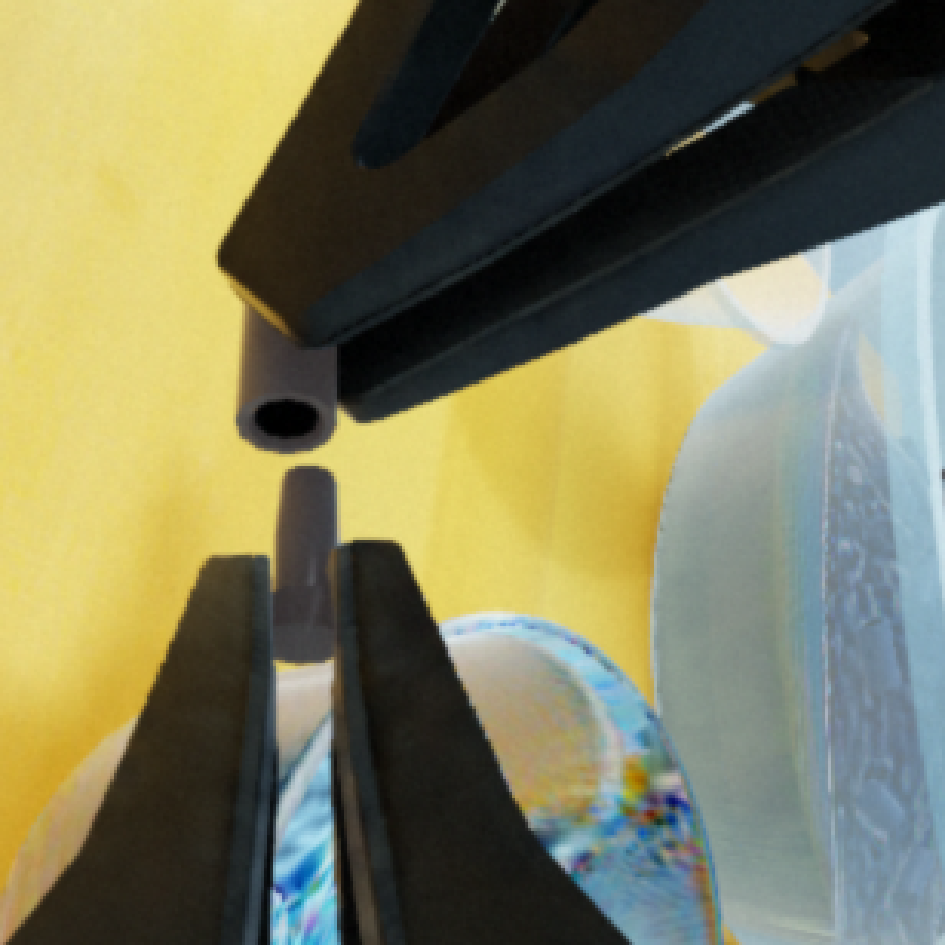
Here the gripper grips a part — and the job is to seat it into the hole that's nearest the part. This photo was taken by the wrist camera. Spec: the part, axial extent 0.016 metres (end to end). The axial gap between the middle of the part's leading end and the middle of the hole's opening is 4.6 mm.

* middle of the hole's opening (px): (286,423)
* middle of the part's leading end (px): (309,481)
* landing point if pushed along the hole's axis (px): (311,440)
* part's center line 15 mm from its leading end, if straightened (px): (301,632)
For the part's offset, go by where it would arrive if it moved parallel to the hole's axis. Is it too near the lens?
No
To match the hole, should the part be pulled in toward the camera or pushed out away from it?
Pulled in
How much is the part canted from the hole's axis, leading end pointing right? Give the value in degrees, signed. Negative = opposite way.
0
